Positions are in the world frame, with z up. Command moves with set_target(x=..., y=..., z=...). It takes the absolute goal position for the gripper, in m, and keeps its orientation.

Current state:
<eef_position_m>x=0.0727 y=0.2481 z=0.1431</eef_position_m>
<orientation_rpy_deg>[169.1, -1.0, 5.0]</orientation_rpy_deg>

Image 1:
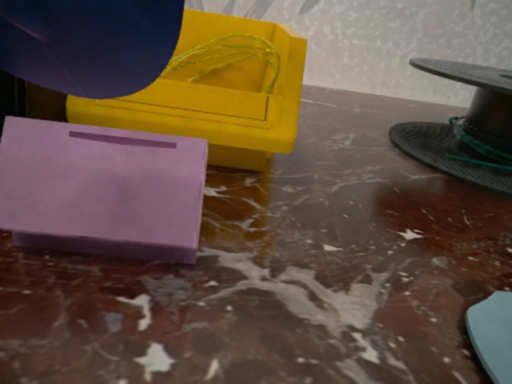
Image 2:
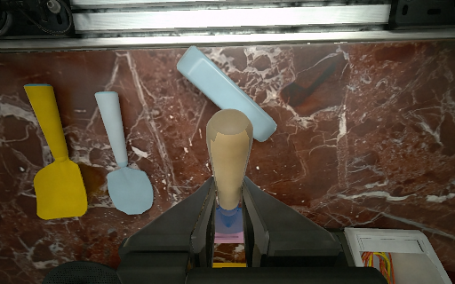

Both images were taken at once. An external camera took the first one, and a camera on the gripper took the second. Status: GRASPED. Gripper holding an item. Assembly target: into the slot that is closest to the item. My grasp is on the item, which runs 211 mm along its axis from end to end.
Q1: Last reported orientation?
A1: [169.1, -1.0, 5.0]
